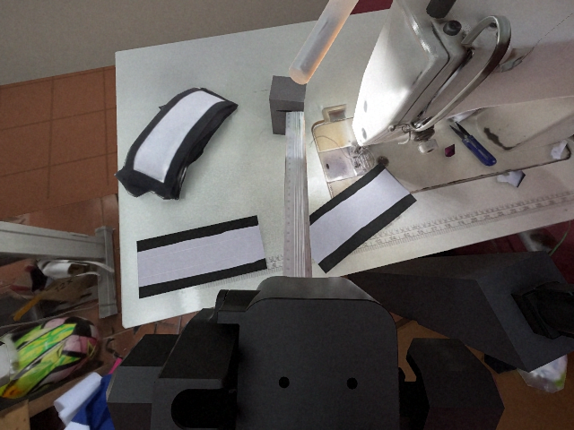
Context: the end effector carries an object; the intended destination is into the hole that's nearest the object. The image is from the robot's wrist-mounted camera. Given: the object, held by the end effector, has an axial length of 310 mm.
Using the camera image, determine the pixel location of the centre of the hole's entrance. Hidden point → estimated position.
(285, 111)
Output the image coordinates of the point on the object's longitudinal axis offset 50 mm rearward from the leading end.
(295, 133)
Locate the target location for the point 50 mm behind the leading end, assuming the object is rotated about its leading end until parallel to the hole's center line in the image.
(291, 138)
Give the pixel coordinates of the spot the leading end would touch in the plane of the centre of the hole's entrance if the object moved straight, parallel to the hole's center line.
(295, 110)
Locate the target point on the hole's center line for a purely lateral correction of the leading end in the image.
(285, 112)
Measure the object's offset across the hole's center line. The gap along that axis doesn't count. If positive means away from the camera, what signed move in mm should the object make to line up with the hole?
+4.0 mm
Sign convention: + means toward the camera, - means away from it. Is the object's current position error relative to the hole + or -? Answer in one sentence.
The error is +.
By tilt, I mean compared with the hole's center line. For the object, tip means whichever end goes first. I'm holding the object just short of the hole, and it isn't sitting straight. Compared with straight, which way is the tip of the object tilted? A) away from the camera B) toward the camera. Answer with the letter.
A
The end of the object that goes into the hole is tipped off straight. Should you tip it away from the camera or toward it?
toward
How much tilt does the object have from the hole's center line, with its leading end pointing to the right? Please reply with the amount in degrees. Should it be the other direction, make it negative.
-5
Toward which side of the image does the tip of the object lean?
Left
